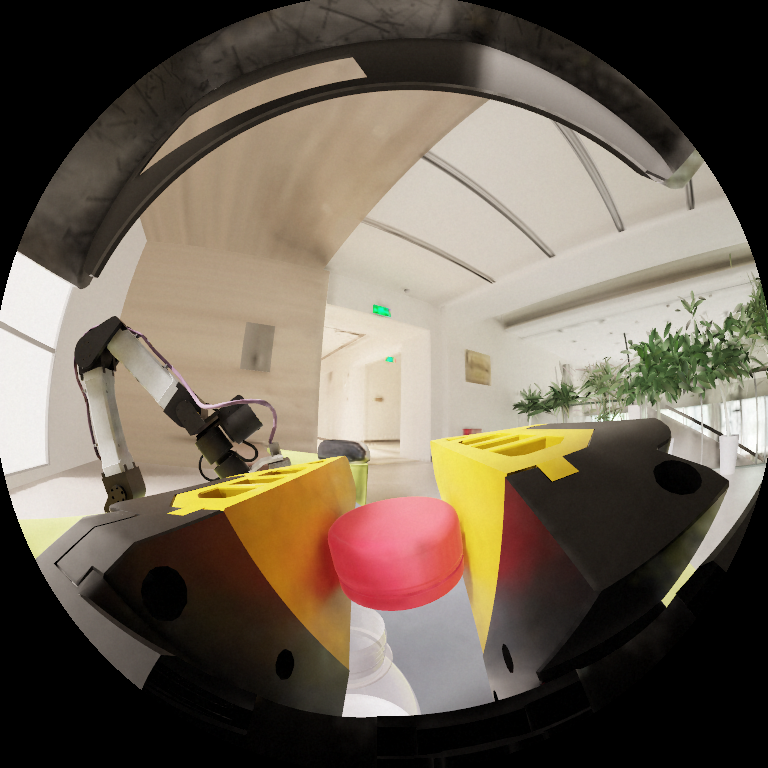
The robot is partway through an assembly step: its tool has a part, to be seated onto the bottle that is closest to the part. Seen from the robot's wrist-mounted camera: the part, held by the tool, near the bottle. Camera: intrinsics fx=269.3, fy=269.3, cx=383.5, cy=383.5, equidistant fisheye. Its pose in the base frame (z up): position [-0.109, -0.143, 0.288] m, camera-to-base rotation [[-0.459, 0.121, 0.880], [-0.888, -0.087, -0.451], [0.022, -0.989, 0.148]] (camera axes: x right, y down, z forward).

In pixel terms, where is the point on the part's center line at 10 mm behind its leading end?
(395, 540)
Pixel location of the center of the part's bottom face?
(401, 572)
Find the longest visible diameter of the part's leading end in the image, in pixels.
124 px
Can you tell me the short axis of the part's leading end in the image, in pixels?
65 px
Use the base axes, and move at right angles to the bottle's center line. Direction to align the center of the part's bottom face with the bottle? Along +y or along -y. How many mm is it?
+y, 11.3 mm
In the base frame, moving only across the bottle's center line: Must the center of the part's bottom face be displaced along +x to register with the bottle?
yes
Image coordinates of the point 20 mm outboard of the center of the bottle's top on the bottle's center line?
(340, 585)
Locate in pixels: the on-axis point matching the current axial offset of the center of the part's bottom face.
(339, 555)
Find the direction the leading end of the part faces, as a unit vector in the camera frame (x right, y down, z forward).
[0.17, 0.98, -0.10]
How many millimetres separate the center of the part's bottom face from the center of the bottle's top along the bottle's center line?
30.9 mm
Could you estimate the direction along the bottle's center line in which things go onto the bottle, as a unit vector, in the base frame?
[0.00, 0.00, -1.00]
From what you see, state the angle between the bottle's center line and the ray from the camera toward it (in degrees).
46.0°
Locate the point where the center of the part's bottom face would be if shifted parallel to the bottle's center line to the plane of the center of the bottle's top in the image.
(397, 649)
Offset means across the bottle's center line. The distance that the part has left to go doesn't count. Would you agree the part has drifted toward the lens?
Yes
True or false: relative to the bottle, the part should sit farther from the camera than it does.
True
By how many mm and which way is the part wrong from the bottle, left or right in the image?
16.6 mm right
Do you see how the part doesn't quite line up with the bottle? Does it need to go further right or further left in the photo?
It needs to go further left.
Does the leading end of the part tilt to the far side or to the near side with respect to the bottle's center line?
far side
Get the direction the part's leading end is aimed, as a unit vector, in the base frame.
[-0.05, -0.19, -0.98]
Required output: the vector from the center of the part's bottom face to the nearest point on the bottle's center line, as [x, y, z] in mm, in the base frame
[15.2, 11.3, 0.0]
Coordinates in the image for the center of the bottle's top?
(342, 630)
